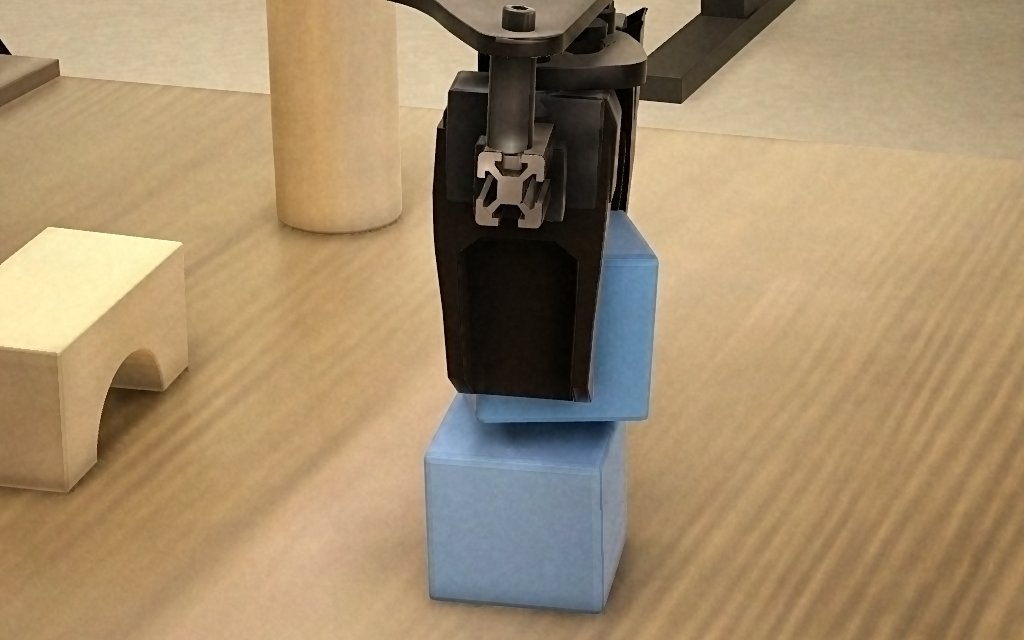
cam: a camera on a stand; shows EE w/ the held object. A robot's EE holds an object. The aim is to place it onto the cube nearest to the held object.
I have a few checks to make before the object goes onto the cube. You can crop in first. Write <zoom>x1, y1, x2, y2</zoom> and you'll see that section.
<zoom>360, 180, 760, 580</zoom>
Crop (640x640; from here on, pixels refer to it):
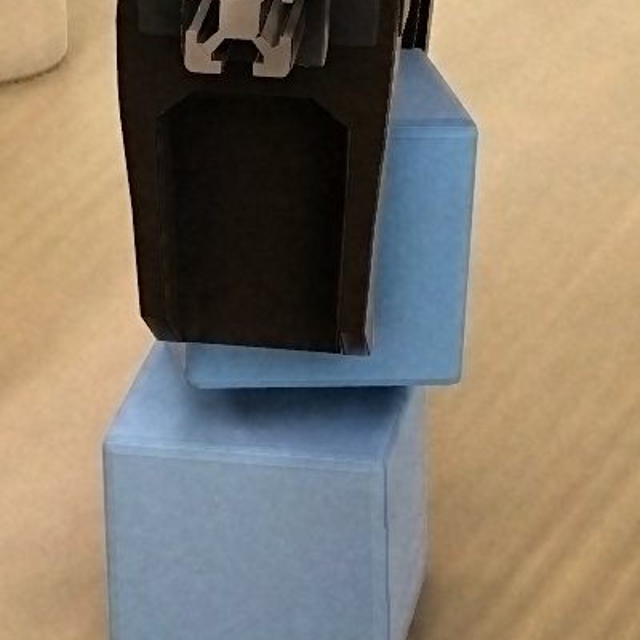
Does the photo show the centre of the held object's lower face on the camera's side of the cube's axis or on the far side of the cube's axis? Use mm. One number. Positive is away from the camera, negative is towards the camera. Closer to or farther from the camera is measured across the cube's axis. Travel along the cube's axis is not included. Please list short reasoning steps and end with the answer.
Lower end at (300, 336), cube at (267, 388)
Gap along the axis ≈ 3.4 mm
Pushed straight on, it lands at (300, 366)
Its miss has a component of 21.6 px away from the camera
Scale that way ≈ 3.9 px/mm
Offset = 21.6 / 3.9 = 5.5 mm
Final answer: 5.5
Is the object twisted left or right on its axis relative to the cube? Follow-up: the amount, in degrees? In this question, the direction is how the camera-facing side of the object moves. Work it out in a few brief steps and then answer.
Across its lower end, its midline runs from (163, 337) to (435, 334)
Matched to the cube, that would run from (165, 320) to (436, 351)
So it's rolled about 21° right
Final answer: Right, 21°
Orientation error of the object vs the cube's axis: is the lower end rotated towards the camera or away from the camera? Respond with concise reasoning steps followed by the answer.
If it were straight, the object would be seen about 67° from end-on
It's seen about 70° from end-on
Its back end leans 70 - 67 = 3° away from the camera, so its lower end points towards the camera
Final answer: Towards
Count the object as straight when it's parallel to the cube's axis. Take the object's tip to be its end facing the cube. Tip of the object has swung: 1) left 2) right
1
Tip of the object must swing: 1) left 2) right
2
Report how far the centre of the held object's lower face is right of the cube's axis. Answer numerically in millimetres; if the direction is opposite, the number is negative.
3.4
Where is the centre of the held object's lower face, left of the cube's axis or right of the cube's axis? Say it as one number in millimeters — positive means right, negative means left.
3.4
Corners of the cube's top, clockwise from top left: (159, 323), (430, 341), (383, 458), (95, 437)
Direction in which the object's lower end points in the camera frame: [-0.05, 0.95, 0.32]
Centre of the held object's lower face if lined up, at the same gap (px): (266, 357)
